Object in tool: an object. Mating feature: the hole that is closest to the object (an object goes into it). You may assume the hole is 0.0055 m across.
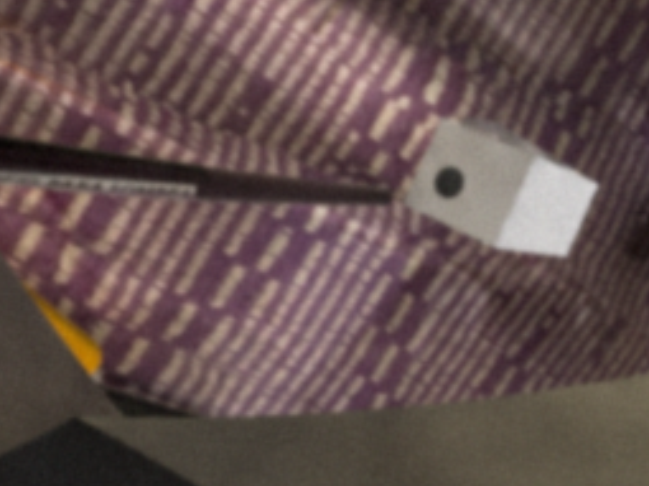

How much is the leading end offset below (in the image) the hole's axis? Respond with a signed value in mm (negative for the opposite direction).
5.4
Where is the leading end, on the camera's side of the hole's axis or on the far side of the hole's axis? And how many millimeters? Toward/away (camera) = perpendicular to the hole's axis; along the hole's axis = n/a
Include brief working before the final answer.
Leading end at (388, 196), hole at (449, 182)
Gap along the axis ≈ 11.8 mm
Pushed straight in, it lands at (412, 202)
Its miss has a component of 29.4 px away from the camera
Scale that way ≈ 4.85 px/mm
Offset = 29.4 / 4.85 = 6.1 mm
Answer: Far side, 6.1 mm
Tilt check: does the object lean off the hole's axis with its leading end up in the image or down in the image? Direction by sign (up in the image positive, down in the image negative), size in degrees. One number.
5
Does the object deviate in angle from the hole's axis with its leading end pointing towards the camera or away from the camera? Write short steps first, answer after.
If it were straight, the object would be seen about 24° from end-on
It's seen about 30° from end-on
Its back end leans 30 - 24 = 6° away from the camera, so its leading end points towards the camera
Answer: Towards
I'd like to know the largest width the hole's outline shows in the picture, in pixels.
30 px
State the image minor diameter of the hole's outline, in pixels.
27 px
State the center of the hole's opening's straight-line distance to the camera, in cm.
18.5 cm
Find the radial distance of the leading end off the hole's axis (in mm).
8.1 mm
